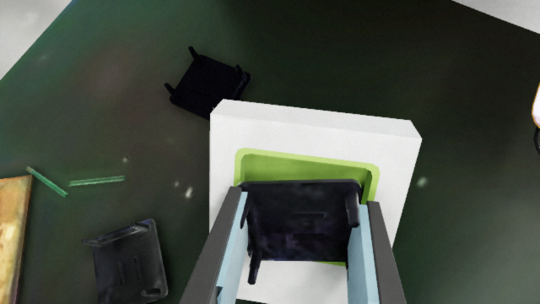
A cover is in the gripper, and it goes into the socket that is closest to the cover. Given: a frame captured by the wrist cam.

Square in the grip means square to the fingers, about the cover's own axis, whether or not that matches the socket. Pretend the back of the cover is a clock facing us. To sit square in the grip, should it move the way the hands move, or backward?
It should move the way the hands move, 9°.

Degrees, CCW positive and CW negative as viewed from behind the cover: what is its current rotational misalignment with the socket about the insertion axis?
10°

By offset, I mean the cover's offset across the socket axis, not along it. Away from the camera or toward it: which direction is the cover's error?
Away from the camera.

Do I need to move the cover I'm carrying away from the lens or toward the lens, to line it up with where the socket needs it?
I need to move it toward the lens.

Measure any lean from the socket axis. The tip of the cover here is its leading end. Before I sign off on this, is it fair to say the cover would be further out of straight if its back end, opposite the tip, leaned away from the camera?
Yes

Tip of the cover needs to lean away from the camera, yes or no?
Yes

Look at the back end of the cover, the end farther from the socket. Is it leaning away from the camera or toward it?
Away
